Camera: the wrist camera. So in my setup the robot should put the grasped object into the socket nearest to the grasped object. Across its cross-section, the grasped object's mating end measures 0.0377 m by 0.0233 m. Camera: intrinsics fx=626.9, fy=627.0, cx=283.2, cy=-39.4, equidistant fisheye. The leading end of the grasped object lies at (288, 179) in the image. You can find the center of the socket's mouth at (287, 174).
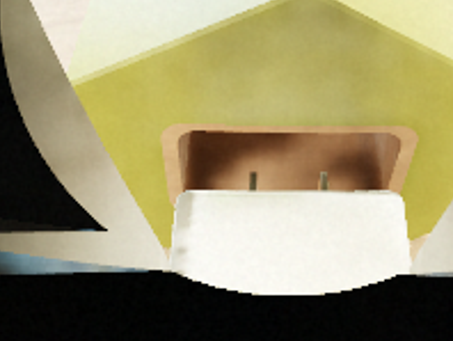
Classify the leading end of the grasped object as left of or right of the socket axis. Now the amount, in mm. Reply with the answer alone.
0.2 mm right
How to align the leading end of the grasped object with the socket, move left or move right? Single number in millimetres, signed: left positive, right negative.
0.2
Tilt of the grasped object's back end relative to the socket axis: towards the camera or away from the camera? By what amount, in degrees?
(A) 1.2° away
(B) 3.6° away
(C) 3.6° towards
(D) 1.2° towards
B
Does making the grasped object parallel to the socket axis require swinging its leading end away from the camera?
Yes
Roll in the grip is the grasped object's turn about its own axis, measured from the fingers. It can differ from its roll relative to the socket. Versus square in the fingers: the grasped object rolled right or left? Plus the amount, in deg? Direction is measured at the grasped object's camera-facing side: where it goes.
0.7° right
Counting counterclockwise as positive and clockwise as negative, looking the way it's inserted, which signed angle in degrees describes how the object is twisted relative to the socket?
2.3°
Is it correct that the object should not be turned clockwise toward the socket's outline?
No
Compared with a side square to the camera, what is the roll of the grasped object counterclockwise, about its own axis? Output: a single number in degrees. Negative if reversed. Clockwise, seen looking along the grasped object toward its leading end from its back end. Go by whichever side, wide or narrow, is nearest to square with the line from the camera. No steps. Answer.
-1.7
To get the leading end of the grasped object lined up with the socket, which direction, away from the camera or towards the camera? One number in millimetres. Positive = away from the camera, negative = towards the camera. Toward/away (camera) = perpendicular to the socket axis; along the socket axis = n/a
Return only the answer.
-0.4
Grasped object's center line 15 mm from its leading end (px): (289, 252)
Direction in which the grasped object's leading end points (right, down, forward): [-0.01, -0.63, 0.78]
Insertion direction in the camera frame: [-0.03, -0.58, 0.82]
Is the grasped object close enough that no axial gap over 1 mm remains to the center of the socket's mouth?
Yes
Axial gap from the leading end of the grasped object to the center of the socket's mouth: 0.9 mm
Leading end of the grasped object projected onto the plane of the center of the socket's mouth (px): (288, 176)
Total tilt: 3.8°
